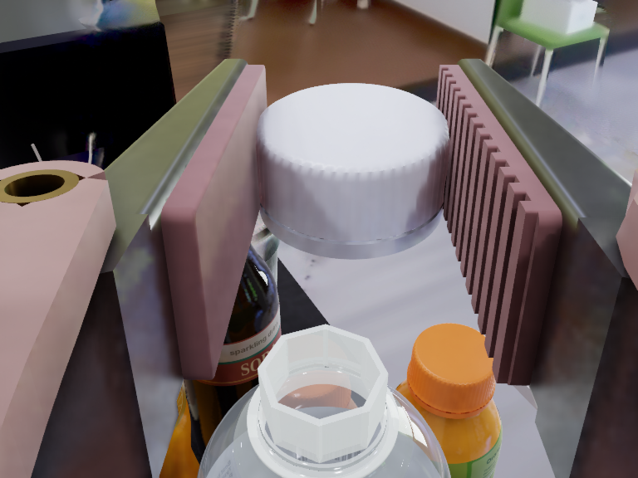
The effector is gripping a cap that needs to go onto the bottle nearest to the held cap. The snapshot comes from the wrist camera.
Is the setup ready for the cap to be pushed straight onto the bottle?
No. Move the cap 4.6 mm left and 6.3 mm towards the camera. Then guide it straight on.

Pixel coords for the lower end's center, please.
(350, 202)

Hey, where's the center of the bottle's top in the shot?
(322, 371)

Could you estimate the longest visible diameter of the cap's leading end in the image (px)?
184 px

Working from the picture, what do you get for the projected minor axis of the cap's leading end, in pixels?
102 px

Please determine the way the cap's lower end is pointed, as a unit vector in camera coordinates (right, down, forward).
[0.01, 0.80, 0.60]

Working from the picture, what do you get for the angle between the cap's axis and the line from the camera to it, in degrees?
56°

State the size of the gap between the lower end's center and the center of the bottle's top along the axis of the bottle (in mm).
35.1 mm

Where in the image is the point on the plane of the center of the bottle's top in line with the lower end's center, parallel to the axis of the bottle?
(346, 346)
